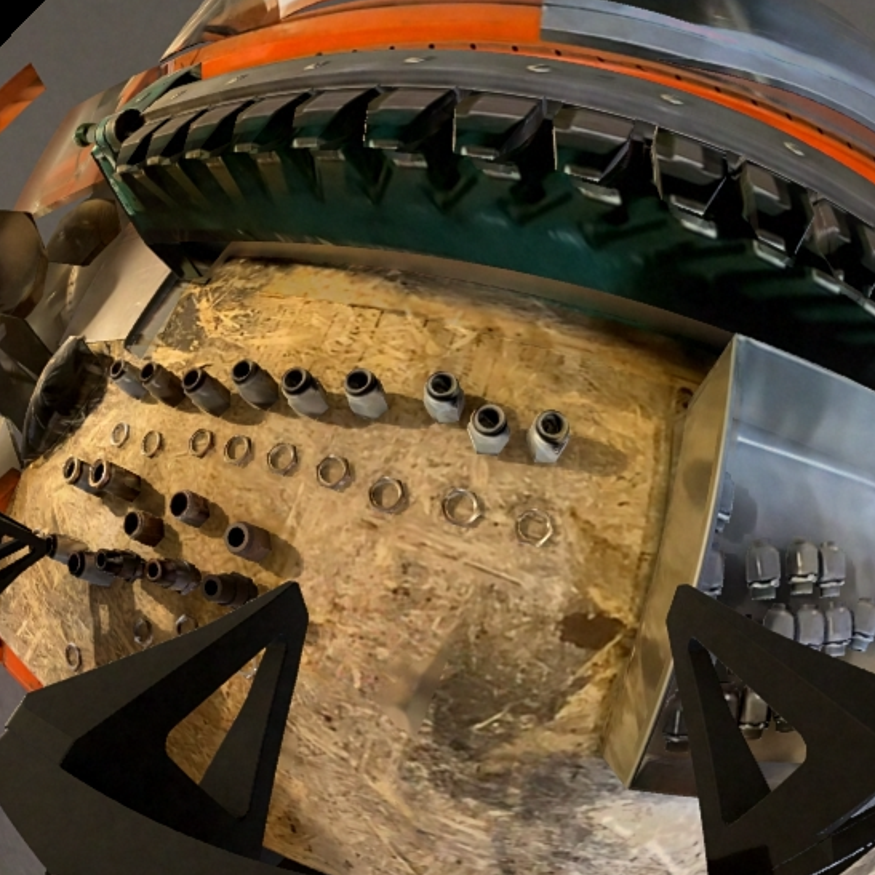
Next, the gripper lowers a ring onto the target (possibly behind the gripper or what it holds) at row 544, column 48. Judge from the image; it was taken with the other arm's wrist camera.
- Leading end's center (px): (38, 543)
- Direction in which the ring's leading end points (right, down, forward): [-0.01, 0.33, 0.95]
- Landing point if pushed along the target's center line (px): (47, 546)
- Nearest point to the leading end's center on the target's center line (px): (39, 542)
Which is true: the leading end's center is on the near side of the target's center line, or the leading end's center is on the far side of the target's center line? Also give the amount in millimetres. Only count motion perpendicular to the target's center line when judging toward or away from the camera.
Hard to tell from this view: somewhere between 10.0 mm to the near side and 3.0 mm to the far side. I'd look again from closer, or from another side.
